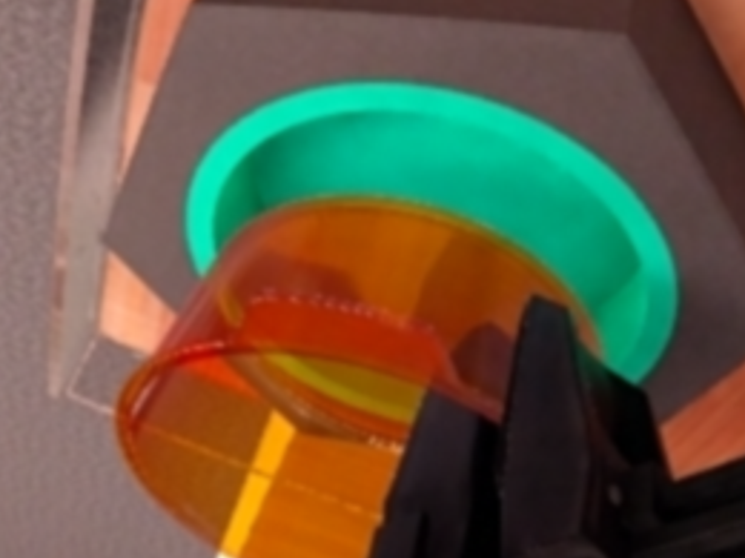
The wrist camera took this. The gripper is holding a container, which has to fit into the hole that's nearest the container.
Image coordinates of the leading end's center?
(405,336)
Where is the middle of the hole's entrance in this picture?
(422,285)
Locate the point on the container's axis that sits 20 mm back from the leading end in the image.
(377,418)
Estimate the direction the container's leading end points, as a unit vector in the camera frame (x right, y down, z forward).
[0.21, -0.71, 0.68]
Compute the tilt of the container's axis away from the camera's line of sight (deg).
52°
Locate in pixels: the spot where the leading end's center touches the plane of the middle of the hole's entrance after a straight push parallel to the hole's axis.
(409,323)
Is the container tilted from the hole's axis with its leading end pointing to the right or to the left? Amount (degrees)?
Right, 1°
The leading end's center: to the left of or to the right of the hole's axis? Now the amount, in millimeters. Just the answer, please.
Left, 0.2 mm
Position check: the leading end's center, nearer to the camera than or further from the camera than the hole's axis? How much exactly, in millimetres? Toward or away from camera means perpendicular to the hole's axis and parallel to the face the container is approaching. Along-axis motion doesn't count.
Further, 12.2 mm
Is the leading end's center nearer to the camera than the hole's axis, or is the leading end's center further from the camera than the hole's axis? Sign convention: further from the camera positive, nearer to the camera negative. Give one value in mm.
12.2
